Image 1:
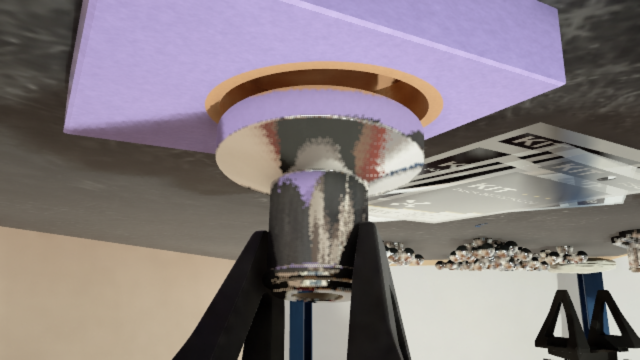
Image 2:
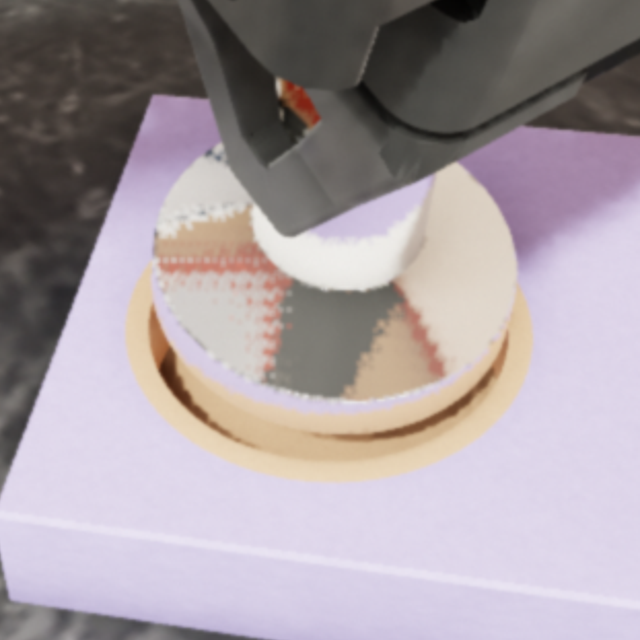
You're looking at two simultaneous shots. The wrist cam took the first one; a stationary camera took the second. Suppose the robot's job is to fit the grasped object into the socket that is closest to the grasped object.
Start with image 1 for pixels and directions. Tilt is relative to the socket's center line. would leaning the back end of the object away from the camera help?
yes
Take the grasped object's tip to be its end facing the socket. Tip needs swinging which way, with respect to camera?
Toward the camera.
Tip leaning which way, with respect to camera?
Away from the camera.
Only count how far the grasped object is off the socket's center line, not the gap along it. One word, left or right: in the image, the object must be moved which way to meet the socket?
right
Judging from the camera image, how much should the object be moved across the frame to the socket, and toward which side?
1.0 mm toward the right
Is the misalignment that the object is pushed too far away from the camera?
Yes
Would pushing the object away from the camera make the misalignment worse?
Yes
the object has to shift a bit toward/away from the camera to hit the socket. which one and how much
toward, 1.2 mm
